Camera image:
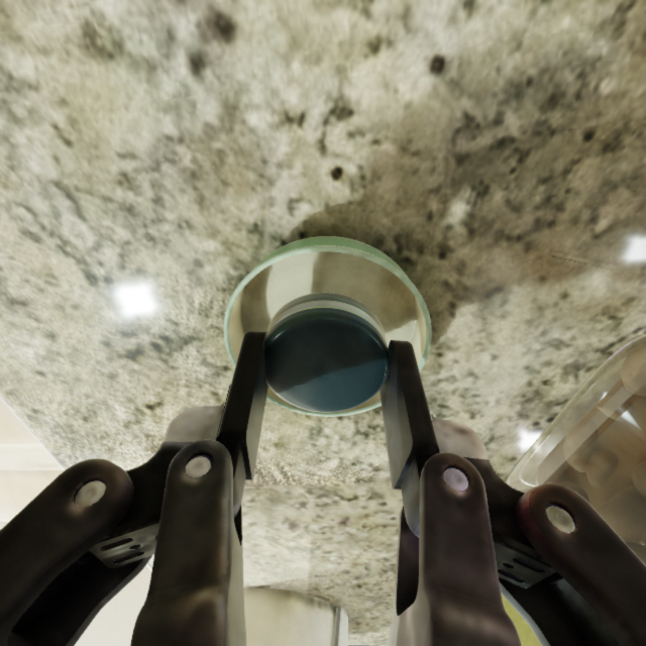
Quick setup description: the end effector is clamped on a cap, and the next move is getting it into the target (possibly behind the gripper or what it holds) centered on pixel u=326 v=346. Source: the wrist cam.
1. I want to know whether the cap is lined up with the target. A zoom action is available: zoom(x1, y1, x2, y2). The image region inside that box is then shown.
zoom(140, 130, 520, 510)
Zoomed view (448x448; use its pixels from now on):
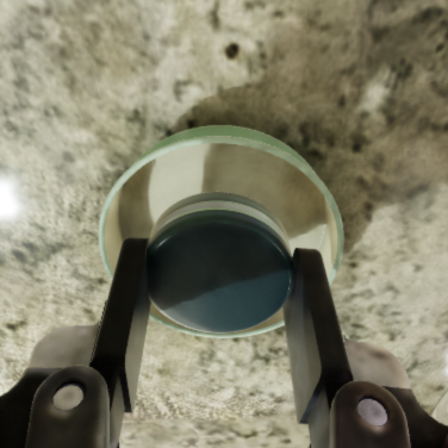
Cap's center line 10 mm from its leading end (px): (217, 275)
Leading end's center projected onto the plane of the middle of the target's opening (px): (219, 245)
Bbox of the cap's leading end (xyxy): [149, 190, 289, 302]
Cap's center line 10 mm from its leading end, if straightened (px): (217, 274)
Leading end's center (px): (218, 252)
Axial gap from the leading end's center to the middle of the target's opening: 3.2 mm
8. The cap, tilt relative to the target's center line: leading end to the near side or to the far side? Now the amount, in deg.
Near side, 1.3 degrees
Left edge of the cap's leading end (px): (149, 248)
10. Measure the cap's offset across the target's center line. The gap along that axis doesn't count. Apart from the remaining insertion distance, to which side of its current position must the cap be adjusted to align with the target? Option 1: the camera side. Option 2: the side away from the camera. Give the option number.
2
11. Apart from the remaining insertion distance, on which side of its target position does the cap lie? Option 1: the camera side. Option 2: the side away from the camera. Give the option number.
1
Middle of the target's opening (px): (219, 255)
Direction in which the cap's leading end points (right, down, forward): [0.04, -0.56, 0.83]
